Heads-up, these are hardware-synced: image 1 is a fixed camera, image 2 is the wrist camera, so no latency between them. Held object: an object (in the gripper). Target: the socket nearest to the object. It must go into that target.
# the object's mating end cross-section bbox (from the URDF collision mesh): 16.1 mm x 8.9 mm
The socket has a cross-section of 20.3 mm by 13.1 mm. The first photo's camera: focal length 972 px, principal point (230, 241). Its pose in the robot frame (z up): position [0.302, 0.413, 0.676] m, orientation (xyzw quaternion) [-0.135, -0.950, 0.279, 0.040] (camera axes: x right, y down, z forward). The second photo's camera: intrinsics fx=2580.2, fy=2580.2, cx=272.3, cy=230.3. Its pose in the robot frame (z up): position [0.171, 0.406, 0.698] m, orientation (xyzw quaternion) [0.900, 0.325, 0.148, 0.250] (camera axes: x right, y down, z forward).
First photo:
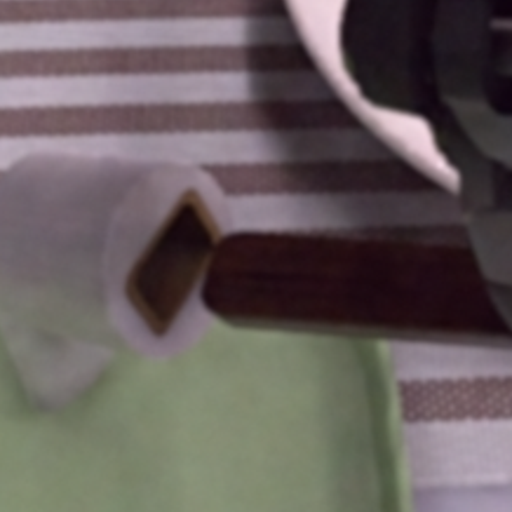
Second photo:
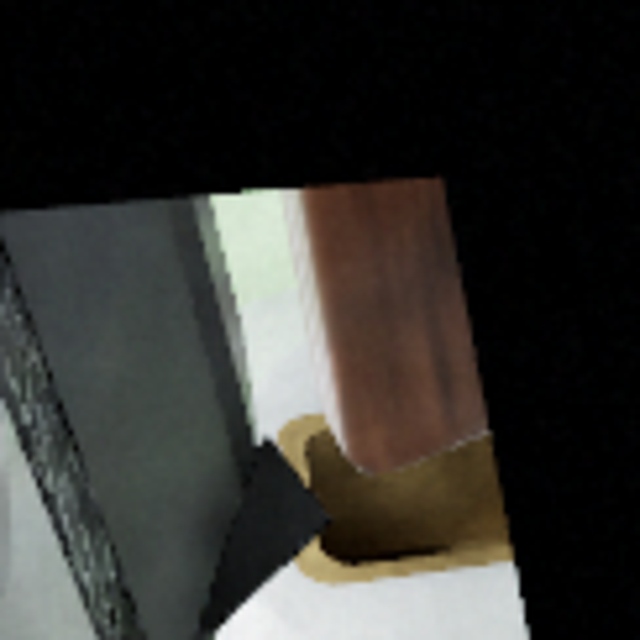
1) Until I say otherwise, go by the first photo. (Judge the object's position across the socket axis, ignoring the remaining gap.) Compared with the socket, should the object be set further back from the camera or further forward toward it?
Further forward
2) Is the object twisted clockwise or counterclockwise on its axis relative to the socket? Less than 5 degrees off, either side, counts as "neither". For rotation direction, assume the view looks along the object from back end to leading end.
counterclockwise
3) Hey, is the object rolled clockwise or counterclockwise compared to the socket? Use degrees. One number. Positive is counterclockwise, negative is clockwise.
14
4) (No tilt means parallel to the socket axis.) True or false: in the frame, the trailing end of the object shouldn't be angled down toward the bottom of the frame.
False
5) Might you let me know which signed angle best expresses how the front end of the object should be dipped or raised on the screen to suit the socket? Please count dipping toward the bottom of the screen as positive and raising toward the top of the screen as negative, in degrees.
-5°
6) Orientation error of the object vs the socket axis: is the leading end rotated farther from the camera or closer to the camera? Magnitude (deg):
4 degrees closer
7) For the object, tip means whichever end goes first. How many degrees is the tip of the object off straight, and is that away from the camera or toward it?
4°, toward the camera
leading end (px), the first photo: (215, 277)
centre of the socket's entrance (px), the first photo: (175, 261)
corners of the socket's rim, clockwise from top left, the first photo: (188, 195), (216, 242), (163, 327), (129, 282)
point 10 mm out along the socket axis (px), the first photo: (219, 269)
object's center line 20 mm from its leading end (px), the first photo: (316, 285)
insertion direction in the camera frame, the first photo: [-0.79, -0.12, 0.60]
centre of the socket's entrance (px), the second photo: (428, 484)
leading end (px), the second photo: (425, 415)
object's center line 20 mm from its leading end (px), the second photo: (405, 300)
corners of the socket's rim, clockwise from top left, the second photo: (300, 431), (531, 401), (560, 538), (322, 570)
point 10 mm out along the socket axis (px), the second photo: (432, 432)
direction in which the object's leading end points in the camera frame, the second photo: [0.13, 0.50, 0.86]
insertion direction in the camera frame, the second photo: [0.02, 0.51, 0.86]
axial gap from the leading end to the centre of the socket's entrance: 8 mm
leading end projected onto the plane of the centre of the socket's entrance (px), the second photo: (422, 454)
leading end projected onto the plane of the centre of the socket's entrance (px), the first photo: (182, 271)
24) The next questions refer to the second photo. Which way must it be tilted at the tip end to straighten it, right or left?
left
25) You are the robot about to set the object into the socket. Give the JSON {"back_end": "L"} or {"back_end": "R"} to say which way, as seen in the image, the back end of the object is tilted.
{"back_end": "L"}
